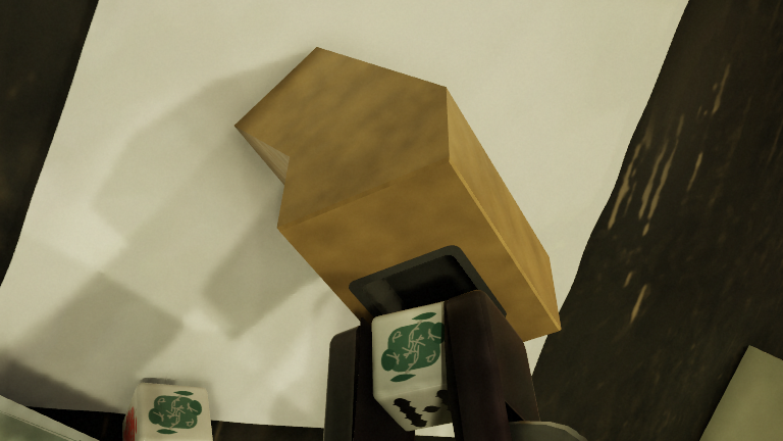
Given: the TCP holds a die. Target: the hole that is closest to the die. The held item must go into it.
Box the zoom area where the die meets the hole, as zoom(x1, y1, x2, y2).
zoom(320, 201, 560, 441)
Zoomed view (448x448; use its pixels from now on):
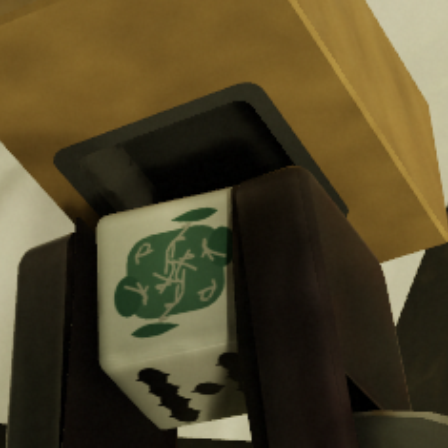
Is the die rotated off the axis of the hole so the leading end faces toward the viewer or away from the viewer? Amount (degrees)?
toward, 9.0 degrees
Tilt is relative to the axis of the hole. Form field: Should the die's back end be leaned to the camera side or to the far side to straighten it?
The back end should be leaned 9.0° to the camera side.
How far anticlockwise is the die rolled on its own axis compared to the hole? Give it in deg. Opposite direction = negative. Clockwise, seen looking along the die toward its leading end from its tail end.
-8.7
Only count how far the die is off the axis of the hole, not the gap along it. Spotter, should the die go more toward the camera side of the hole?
No
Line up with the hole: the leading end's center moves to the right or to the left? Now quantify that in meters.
right, 0.0005 m
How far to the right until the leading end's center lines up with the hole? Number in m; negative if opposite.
0.0005
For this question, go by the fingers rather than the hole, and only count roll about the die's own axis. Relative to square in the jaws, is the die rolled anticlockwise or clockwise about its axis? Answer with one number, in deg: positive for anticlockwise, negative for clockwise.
-8.5
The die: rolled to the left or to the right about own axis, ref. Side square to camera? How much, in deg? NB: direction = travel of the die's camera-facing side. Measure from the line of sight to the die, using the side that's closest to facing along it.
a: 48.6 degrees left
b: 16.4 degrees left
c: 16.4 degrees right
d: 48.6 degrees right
b
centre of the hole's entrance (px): (203, 187)
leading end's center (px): (198, 234)
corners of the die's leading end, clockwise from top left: (92, 213), (253, 176), (299, 254), (149, 287)
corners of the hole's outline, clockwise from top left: (72, 160), (246, 96), (330, 213), (164, 267)
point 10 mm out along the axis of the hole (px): (204, 264)
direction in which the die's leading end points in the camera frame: [-0.04, -0.79, 0.61]
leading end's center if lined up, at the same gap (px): (203, 248)
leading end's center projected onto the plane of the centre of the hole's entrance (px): (198, 173)
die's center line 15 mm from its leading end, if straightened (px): (200, 363)
